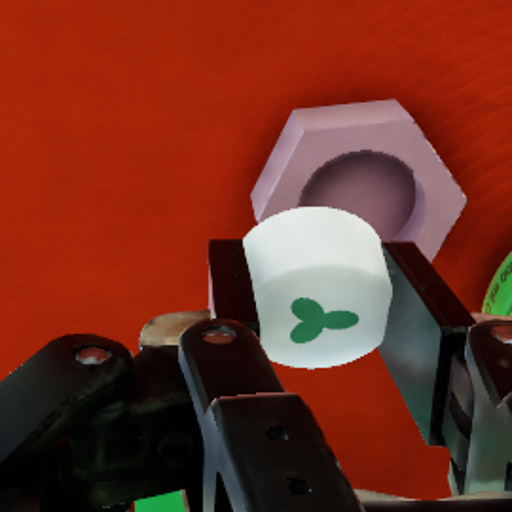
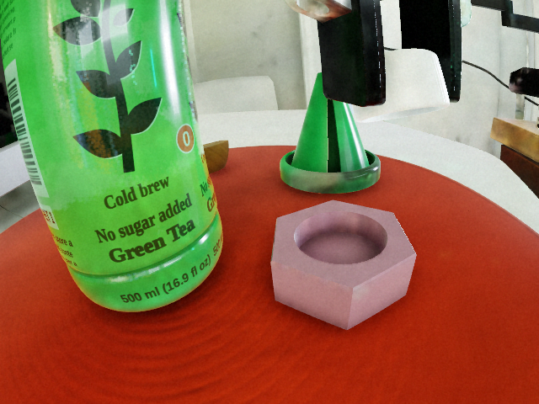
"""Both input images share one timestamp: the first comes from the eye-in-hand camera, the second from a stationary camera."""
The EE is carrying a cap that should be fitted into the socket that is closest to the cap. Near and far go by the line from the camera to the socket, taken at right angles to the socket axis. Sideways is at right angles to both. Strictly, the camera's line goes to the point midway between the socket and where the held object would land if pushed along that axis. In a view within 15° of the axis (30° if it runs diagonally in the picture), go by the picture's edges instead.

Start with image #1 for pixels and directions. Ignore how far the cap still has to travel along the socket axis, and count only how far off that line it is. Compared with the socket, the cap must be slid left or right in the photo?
Right
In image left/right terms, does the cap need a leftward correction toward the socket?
No
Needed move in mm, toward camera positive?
-13 mm
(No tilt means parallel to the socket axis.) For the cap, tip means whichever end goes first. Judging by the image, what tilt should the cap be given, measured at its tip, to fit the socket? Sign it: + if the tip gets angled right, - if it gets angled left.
-7°
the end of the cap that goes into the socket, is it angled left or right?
right
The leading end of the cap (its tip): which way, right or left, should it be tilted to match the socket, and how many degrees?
Left, 7°
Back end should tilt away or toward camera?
toward
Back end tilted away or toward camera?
away
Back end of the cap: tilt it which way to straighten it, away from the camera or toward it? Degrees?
Toward the camera, 18°
